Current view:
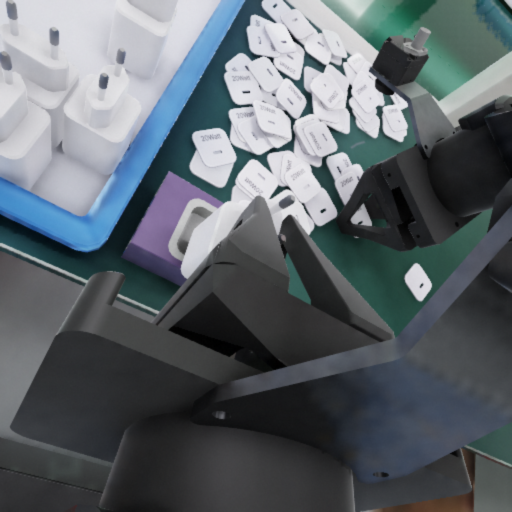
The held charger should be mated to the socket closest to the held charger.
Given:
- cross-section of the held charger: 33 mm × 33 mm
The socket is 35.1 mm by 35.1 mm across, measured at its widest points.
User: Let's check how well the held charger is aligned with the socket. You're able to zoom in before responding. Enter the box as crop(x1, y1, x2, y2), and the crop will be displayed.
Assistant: crop(110, 180, 320, 390)
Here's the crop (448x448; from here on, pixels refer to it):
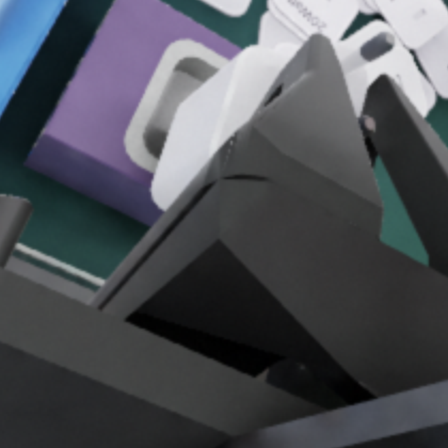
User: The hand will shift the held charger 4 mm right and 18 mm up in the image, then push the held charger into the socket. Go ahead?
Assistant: No. Twist the held charger 6 degrees clockwise, as seen from its tail end. Then make that move, and push it straight in.
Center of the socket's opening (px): x=212, y=125
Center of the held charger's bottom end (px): x=219, y=169
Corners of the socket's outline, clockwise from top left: x=183, y=48, x=281, y=105, x=242, y=202, x=135, y=147
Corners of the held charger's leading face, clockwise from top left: x=182, y=91, x=287, y=138, x=256, y=247, x=143, y=204
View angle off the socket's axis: 27 degrees
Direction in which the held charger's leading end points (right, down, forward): [-0.47, 0.21, 0.86]
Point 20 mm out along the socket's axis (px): x=238, y=104
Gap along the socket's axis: 17 mm
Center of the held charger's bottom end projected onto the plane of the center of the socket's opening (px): x=198, y=182
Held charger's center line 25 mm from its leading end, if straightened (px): x=257, y=145
